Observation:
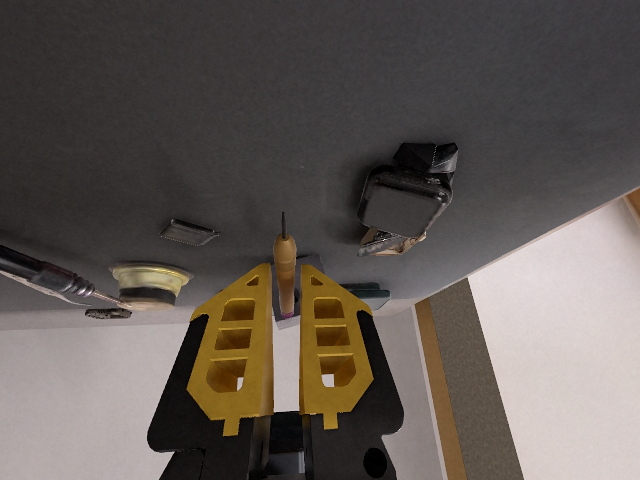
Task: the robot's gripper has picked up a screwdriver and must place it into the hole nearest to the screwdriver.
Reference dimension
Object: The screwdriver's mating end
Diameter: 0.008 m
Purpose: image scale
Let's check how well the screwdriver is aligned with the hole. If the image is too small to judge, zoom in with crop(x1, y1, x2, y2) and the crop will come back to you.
crop(230, 260, 340, 370)
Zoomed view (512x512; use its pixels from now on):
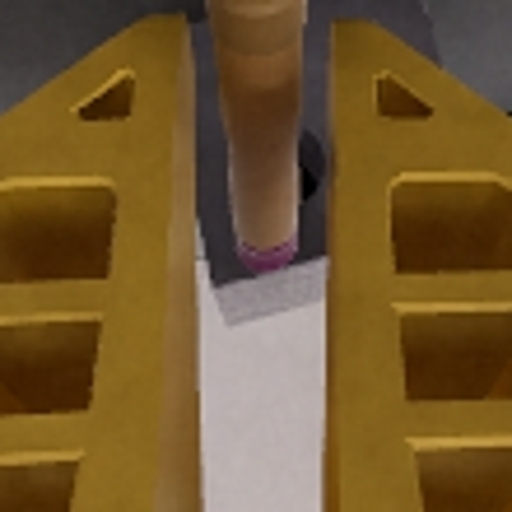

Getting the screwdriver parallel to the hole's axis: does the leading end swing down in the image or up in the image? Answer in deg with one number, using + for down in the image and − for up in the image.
-9

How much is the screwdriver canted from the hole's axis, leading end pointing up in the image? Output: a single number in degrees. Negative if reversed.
-9

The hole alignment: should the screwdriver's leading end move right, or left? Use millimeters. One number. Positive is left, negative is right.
-1.2

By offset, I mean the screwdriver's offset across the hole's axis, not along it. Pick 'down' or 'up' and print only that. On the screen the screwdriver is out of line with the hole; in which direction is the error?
down

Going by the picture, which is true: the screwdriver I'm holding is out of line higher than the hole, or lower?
lower

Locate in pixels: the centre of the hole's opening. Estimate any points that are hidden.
[282, 164]

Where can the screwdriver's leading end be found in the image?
[266, 244]

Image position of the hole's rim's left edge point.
[238, 163]

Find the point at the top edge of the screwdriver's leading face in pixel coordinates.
[268, 215]

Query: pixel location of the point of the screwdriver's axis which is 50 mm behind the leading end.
[260, 77]

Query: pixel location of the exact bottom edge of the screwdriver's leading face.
[265, 274]

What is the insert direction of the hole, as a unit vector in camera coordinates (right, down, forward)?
[-0.10, 0.41, 0.91]

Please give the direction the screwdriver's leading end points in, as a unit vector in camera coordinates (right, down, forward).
[-0.09, 0.54, 0.83]

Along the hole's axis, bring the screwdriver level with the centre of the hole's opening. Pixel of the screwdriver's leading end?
[269, 278]

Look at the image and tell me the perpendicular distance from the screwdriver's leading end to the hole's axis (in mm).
17.4 mm
